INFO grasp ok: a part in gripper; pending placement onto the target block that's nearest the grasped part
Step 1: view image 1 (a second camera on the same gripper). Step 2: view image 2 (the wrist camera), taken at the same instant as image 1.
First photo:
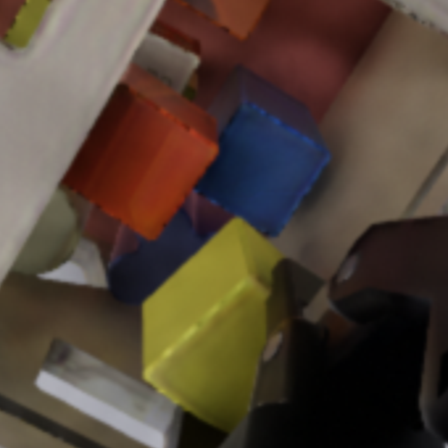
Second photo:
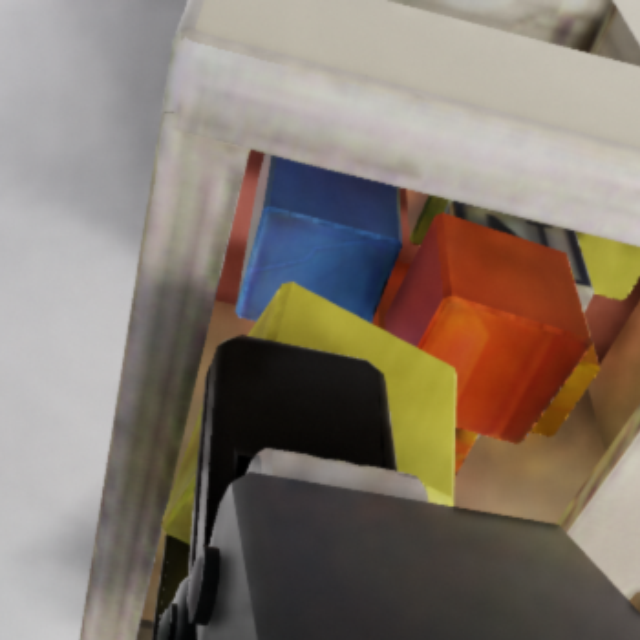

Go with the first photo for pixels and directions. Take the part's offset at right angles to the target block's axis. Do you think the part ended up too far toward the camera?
No
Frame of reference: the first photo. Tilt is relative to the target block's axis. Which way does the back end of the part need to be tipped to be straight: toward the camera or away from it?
The back end needs to be tipped toward the camera.
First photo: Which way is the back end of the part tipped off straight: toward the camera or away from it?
The back end is tipped away from the camera.
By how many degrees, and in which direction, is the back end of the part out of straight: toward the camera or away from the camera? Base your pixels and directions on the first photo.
4.2°, away from the camera
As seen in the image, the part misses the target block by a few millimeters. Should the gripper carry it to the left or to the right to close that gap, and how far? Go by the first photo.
To the right, 9.7 mm
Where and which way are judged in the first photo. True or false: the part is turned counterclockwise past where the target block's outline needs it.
False
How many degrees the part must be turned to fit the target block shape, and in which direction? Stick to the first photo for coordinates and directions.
13.0° counterclockwise
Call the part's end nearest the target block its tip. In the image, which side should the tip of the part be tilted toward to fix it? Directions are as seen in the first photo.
Right
